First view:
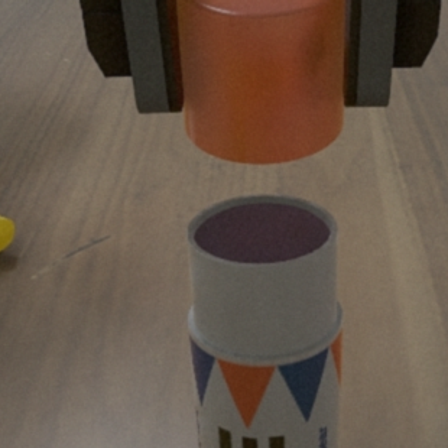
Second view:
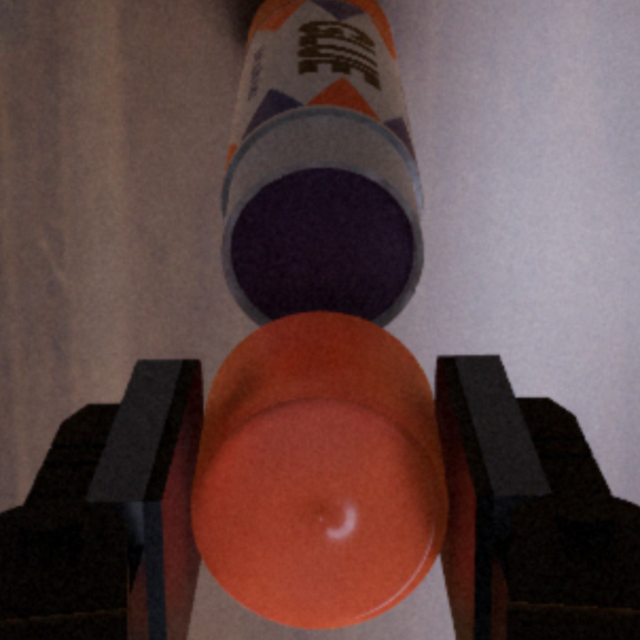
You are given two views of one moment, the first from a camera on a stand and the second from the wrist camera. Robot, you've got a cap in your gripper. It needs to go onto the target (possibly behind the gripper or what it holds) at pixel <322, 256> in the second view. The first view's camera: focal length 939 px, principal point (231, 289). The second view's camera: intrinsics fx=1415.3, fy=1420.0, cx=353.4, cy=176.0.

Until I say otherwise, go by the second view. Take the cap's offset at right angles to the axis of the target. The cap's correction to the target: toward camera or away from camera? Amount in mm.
Toward camera, 15.8 mm.
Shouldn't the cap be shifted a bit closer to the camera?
Yes
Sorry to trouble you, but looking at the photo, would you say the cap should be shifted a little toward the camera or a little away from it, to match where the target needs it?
toward
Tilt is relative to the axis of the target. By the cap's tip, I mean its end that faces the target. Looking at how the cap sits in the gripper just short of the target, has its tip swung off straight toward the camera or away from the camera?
Its tip has swung 8° away from the camera.
